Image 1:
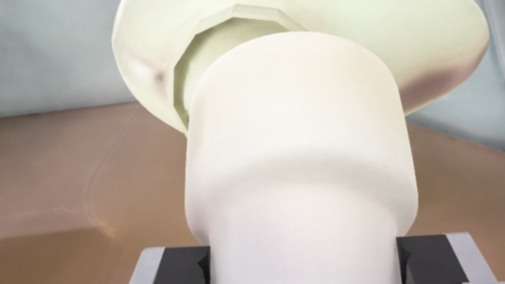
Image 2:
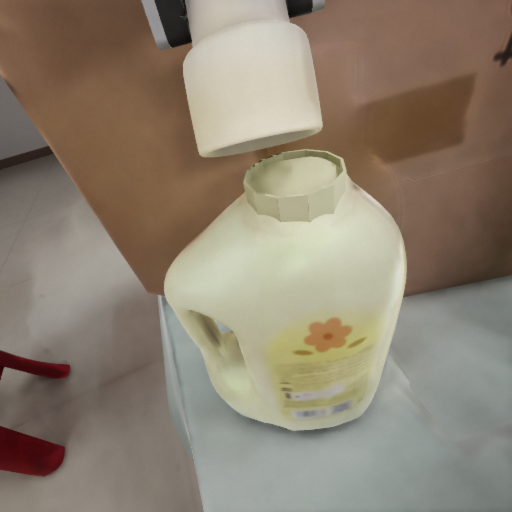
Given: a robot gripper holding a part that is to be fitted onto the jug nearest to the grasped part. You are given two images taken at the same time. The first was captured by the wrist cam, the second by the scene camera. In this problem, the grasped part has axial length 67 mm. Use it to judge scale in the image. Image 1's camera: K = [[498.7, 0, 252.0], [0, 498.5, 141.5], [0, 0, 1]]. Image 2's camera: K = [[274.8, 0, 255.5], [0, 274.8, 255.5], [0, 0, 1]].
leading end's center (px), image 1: [293, 111]
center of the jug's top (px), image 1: [248, 94]
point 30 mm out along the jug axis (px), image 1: [240, 134]
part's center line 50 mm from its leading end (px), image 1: [303, 277]
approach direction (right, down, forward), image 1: [0.06, -0.43, 0.90]
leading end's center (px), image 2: [260, 145]
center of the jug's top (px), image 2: [293, 170]
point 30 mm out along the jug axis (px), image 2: [286, 105]
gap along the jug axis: 15.6 mm
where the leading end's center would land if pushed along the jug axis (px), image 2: [265, 175]
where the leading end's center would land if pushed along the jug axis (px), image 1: [292, 93]
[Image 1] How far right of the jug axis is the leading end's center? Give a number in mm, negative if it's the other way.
13.9
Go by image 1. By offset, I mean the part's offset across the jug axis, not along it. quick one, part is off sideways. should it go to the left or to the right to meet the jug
to the left
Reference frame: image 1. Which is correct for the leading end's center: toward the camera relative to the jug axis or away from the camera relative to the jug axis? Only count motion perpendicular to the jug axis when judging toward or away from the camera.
toward
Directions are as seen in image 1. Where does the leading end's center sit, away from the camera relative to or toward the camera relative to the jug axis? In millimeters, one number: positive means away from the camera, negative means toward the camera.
-1.7
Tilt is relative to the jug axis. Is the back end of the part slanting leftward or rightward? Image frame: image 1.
It slants rightward.
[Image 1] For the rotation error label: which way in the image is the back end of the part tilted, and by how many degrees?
Right, 4°
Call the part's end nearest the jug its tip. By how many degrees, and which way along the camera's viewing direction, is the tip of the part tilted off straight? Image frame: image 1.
24° toward the camera
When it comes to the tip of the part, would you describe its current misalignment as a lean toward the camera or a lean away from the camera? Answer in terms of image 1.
Toward
